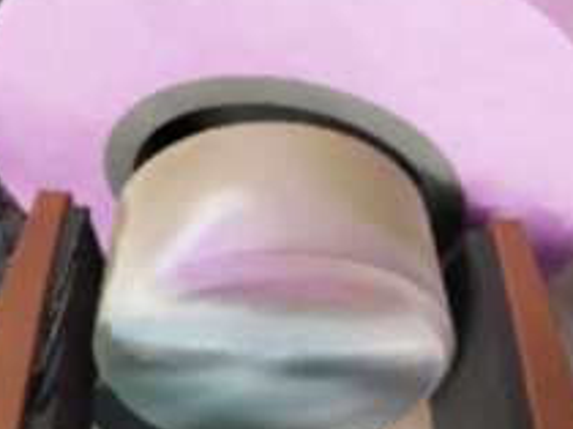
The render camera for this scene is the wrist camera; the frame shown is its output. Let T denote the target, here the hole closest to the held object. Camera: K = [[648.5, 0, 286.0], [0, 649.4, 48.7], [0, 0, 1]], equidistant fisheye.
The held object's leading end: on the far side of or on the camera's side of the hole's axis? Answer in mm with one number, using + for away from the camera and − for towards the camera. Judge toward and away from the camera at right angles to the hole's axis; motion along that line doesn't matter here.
-3.5
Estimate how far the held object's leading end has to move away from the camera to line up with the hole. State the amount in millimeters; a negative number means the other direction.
3.5
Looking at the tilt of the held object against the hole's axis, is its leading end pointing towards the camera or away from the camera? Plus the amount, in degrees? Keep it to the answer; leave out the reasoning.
12° away
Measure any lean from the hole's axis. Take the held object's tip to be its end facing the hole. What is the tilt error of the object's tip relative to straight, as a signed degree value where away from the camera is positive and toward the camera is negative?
+12°
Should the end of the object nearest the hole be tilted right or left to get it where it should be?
right
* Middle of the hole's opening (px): x=280, y=211
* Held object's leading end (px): x=271, y=251
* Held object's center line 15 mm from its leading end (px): x=272, y=335
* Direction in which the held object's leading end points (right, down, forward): [-0.03, -0.52, 0.85]
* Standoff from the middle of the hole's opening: 9.5 mm
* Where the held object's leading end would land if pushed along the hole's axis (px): x=280, y=199
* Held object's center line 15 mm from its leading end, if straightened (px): x=253, y=344
